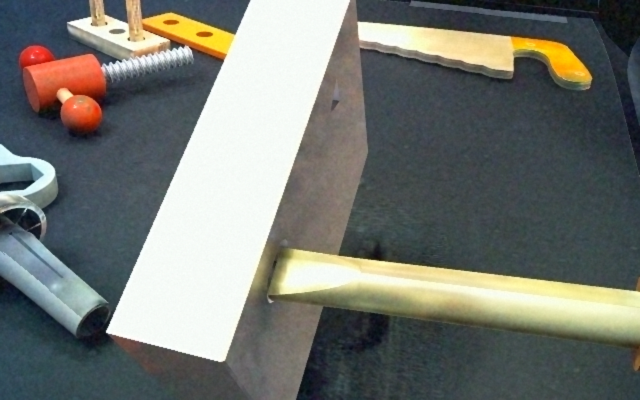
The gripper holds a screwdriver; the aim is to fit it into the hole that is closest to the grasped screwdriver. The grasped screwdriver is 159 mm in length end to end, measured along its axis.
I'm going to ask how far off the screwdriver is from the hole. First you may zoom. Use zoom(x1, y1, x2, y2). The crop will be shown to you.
zoom(140, 130, 410, 400)
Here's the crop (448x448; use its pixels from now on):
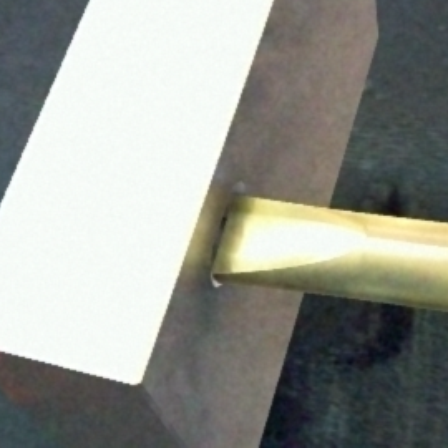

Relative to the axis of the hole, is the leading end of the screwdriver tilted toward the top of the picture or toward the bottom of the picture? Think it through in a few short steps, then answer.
Leading end at [224, 238]
20 mm back along its center line: [365, 256]
If it were straight, that would be at [365, 269]
The difference has a component of 12.6 px toward the top of the picture
At about 7.59 px/mm, that's 12.6 / 7.59 = 1.7 mm
Its rear end leans asin(1.7 / 20) = 5° that way, so its leading end points toward the bottom of the picture
Final answer: Down

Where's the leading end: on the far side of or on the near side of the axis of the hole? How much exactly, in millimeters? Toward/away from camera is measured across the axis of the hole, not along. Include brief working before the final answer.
Leading end at [224, 238], hole at [229, 234]
Gap along the axis ≈ 1.1 mm
Pushed straight in, it lands at [216, 236]
Its miss has a component of 11.4 px to the near side
Scale that way ≈ 1.88 px/mm
Offset = 11.4 / 1.88 = 6.1 mm
Final answer: Near side, 6.1 mm

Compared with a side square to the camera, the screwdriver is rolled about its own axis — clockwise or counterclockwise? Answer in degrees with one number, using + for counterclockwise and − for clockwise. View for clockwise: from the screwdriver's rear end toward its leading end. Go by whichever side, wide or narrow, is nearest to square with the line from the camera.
-24

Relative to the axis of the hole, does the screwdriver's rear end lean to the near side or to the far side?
Near side

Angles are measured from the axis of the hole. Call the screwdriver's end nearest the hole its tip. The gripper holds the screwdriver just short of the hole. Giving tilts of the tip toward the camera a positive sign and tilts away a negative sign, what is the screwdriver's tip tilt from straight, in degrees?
-5°

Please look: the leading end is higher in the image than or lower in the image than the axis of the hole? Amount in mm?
Lower, 0.7 mm

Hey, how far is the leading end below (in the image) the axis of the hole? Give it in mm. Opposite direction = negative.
0.7

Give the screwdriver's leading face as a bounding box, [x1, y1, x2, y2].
[208, 192, 238, 284]

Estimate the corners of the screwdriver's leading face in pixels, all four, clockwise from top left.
[232, 192], [238, 204], [215, 284], [208, 274]

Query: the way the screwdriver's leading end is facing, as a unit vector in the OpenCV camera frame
[-0.95, -0.09, 0.29]

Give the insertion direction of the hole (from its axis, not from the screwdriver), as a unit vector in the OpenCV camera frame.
[-0.96, -0.19, 0.22]
